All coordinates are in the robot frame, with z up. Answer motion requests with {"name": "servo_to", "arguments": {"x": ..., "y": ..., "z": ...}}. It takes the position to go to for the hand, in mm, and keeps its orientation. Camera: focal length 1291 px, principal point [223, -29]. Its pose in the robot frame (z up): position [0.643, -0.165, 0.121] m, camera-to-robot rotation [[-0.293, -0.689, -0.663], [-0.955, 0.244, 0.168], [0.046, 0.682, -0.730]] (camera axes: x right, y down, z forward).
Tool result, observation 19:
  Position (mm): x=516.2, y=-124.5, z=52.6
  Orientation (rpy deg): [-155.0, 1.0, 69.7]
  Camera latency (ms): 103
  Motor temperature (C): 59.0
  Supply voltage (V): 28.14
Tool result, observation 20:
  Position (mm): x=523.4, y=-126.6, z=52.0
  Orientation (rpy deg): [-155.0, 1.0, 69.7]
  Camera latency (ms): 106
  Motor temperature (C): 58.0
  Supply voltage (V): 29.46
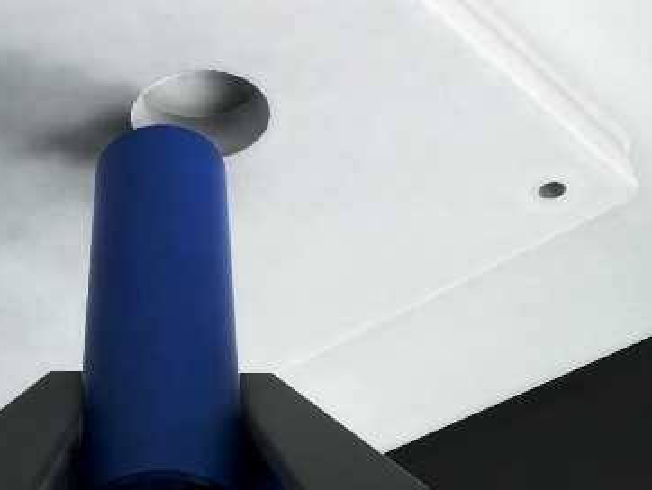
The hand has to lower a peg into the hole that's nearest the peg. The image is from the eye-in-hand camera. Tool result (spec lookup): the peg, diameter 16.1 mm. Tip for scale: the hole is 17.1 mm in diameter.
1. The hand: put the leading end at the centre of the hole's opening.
{"name": "servo_to", "arguments": {"x": 524.4, "y": -132.3, "z": 45.5}}

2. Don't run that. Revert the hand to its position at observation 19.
{"name": "servo_to", "arguments": {"x": 516.2, "y": -124.5, "z": 52.6}}
